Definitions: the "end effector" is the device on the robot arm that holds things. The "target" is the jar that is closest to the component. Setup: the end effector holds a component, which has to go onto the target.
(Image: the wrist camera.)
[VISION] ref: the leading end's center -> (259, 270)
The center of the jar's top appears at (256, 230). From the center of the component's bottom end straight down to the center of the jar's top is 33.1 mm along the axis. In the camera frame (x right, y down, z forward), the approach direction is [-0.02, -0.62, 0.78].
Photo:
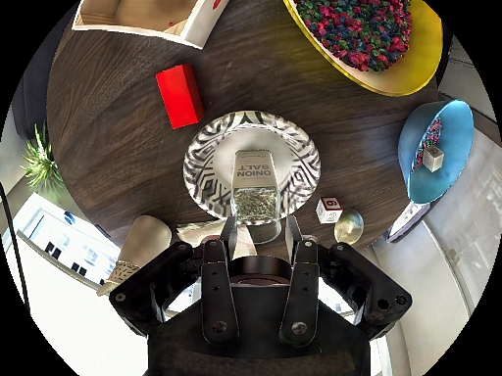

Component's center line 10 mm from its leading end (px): (258, 283)
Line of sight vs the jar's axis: 52°
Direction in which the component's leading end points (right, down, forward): [0.07, -0.62, 0.78]
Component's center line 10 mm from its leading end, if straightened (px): (260, 283)
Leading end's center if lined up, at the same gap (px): (258, 268)
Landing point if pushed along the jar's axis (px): (257, 232)
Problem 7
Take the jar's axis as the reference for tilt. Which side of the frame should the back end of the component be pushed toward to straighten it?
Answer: Right
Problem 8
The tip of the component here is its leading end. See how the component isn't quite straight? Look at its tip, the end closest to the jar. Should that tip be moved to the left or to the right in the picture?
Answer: Left
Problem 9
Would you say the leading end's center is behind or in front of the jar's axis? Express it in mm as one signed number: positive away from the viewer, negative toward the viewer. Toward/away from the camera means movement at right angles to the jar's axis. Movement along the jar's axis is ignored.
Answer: 2.6
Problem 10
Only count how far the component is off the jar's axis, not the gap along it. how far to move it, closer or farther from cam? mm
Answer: closer, 2.6 mm
